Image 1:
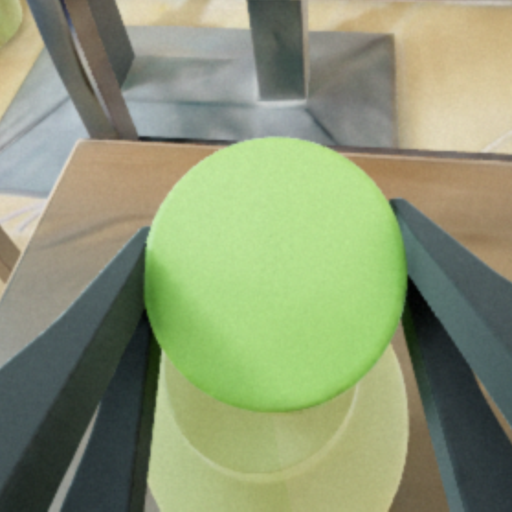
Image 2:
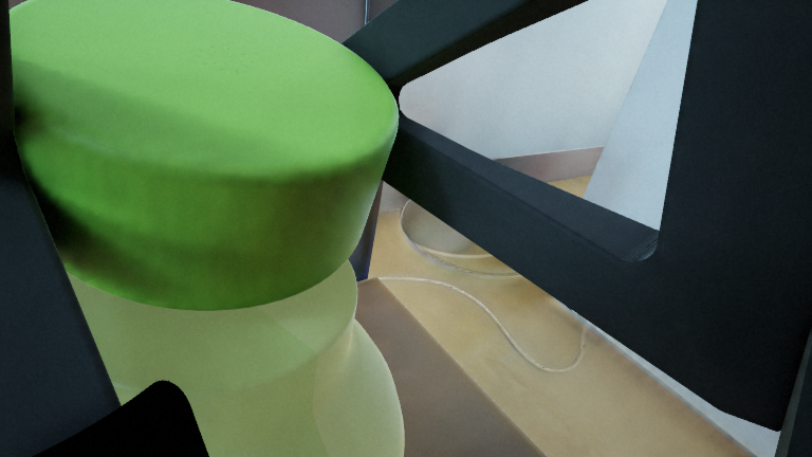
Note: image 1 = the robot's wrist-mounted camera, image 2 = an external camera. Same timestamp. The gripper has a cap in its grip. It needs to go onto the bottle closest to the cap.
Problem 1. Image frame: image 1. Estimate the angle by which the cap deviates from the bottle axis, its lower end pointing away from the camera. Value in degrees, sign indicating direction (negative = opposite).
+11
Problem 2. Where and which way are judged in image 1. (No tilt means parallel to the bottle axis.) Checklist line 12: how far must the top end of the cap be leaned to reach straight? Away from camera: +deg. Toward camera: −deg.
11°
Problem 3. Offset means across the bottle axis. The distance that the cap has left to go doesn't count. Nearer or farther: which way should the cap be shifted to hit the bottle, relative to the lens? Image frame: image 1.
Nearer
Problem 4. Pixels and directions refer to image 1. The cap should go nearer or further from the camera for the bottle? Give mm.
Nearer, 10.2 mm.
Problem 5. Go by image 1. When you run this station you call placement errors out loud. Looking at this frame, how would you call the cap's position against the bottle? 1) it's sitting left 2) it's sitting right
2
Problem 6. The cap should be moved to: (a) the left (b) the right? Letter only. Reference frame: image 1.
a
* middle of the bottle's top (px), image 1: [259, 351]
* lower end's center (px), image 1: [278, 282]
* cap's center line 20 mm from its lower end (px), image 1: [273, 257]
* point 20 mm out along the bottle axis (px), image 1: [249, 315]
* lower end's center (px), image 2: [215, 191]
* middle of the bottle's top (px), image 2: [217, 276]
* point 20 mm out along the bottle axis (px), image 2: [212, 149]
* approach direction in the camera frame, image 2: [-0.18, 0.84, 0.52]
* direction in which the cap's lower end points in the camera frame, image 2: [-0.31, 0.73, 0.61]
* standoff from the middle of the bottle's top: 7.3 mm
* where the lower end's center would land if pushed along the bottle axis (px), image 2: [216, 230]
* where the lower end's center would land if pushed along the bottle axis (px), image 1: [280, 296]
